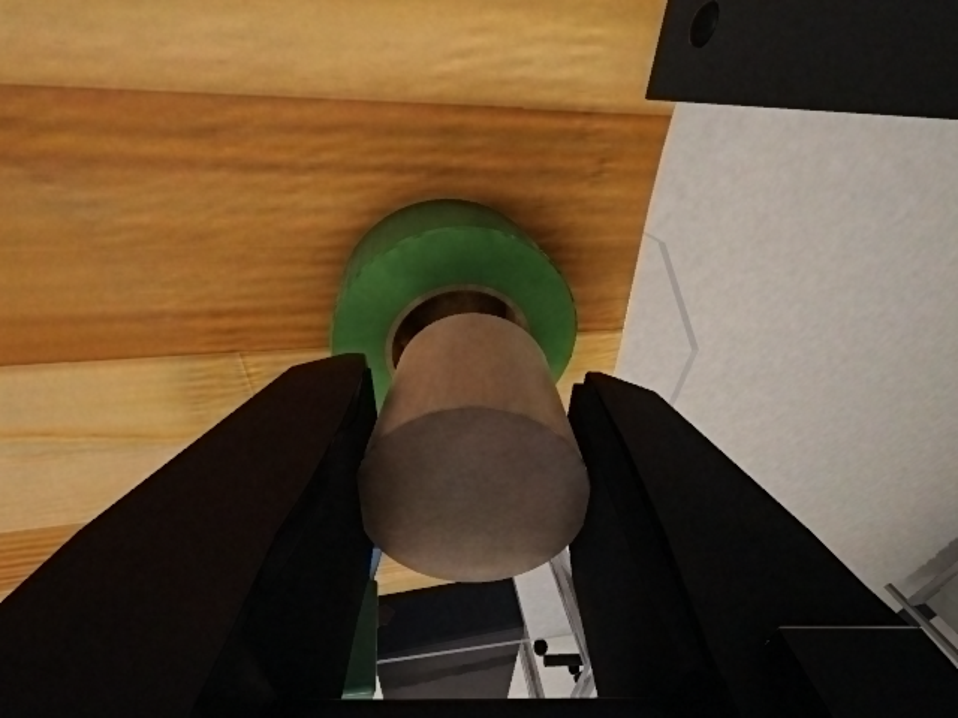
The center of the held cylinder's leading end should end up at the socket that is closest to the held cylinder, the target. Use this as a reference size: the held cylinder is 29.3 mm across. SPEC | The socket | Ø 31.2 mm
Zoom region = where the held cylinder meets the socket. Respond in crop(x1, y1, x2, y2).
crop(200, 140, 630, 570)
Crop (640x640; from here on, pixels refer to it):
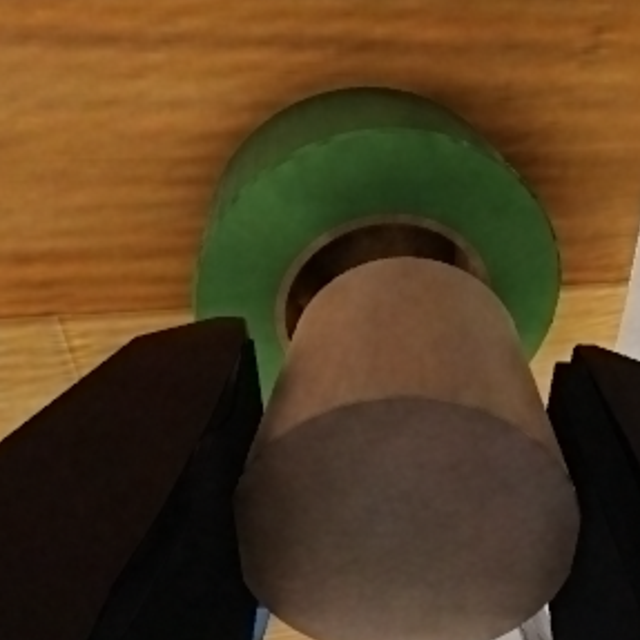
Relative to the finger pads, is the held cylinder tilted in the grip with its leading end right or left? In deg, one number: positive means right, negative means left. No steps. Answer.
0
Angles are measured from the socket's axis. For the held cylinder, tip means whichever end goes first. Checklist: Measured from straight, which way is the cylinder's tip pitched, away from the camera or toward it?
The tip is pitched 10° away from the camera.
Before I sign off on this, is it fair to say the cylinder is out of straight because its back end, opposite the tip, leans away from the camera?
No
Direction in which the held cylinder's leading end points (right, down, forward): [-0.01, -0.44, 0.90]
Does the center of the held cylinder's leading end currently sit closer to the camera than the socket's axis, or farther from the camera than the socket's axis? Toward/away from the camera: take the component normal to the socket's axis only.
Closer
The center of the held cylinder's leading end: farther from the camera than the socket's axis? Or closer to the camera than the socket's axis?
Closer
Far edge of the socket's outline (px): (407, 387)
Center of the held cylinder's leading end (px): (406, 364)
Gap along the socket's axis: 18.0 mm
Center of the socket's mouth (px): (386, 315)
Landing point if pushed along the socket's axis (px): (385, 292)
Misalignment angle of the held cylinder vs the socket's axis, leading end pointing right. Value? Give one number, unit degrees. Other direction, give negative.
8
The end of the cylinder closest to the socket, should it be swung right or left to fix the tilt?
It should be swung left.
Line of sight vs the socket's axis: 34°
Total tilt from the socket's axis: 13°
